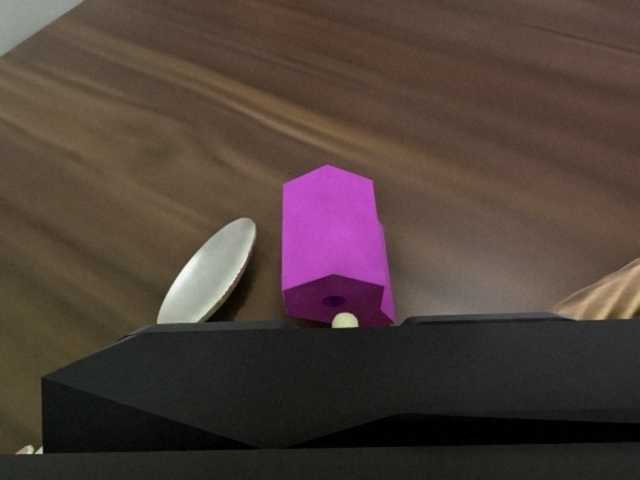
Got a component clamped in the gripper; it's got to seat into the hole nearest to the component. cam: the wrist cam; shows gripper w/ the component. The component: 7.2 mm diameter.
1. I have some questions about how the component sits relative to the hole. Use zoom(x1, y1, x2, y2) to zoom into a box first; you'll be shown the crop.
zoom(300, 250, 400, 350)
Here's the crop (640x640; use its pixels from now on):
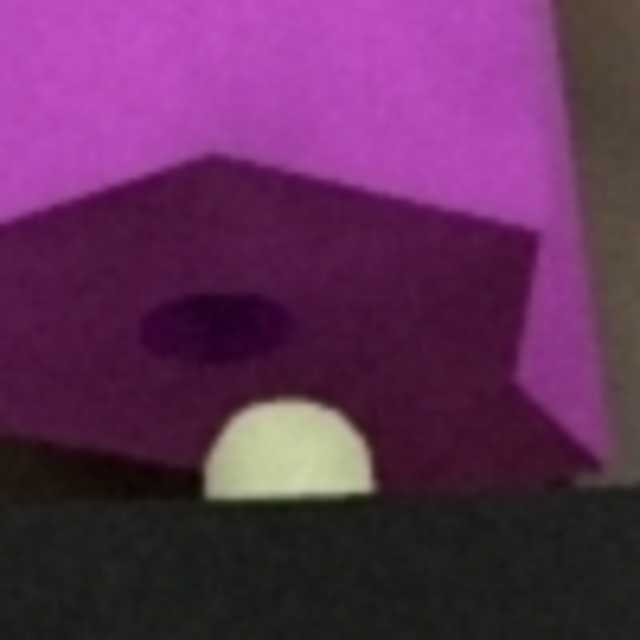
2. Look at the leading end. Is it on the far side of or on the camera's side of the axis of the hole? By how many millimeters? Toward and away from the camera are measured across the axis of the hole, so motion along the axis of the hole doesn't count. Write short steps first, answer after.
Leading end at [287, 423], hole at [216, 329]
Gap along the axis ≈ 9.2 mm
Pushed straight in, it lands at [274, 242]
Its miss has a component of 82.8 px towards the camera
Scale that way ≈ 9.51 px/mm
Offset = 82.8 / 9.51 = 8.7 mm
Answer: 8.7 mm to the camera's side
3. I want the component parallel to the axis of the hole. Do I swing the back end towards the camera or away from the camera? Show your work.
If it were straight, the component would be seen about 66° from end-on
It's seen about 59° from end-on
Its back end leans 66 - 59 = 7° towards the camera, so its leading end points away from the camera
Answer: away
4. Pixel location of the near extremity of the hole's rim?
[213, 292]
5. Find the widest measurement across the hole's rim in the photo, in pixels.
160
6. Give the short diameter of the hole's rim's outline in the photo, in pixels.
71
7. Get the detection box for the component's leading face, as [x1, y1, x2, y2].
[212, 383, 361, 462]
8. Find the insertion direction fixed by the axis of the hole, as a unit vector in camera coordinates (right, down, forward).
[-0.03, -0.83, 0.55]
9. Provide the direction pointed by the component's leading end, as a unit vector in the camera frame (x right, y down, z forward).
[0.00, -0.76, 0.65]
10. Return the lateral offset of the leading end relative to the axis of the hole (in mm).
9.2
